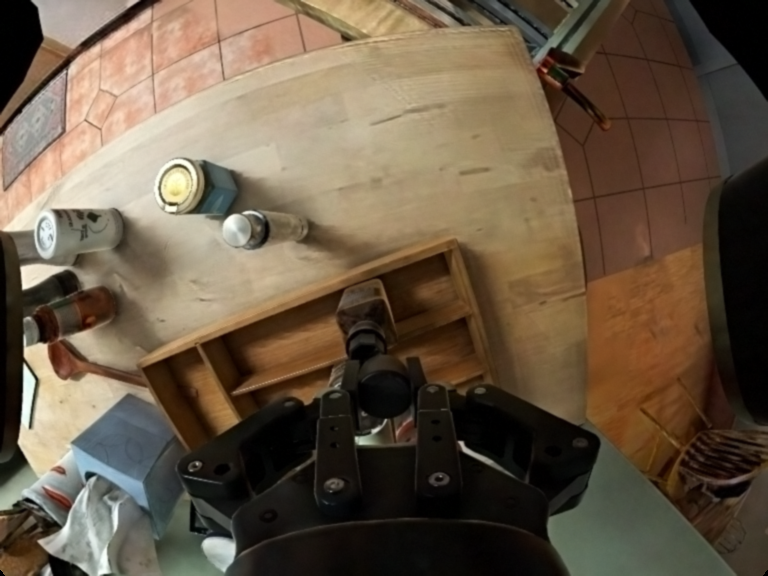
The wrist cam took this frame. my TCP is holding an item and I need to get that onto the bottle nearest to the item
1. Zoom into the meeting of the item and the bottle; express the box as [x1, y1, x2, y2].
[330, 310, 460, 440]
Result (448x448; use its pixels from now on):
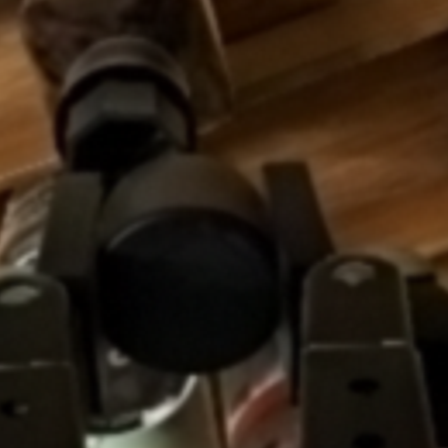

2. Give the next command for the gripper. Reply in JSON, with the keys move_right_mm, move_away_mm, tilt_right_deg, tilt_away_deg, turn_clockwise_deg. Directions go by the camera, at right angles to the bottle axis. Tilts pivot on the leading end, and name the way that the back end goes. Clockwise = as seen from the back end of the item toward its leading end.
{"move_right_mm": -9.1, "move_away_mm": -3.4, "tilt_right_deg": 1, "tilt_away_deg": 0, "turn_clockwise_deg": 0}
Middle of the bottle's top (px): (125, 169)
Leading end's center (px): (185, 231)
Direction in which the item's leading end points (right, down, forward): [-0.03, -0.18, 0.98]
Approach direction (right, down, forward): [-0.04, -0.19, 0.98]
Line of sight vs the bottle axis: 23°
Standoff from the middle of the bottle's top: 17.2 mm
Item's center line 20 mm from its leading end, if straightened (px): (191, 296)
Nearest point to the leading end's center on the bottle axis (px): (124, 214)
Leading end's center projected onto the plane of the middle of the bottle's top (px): (180, 186)
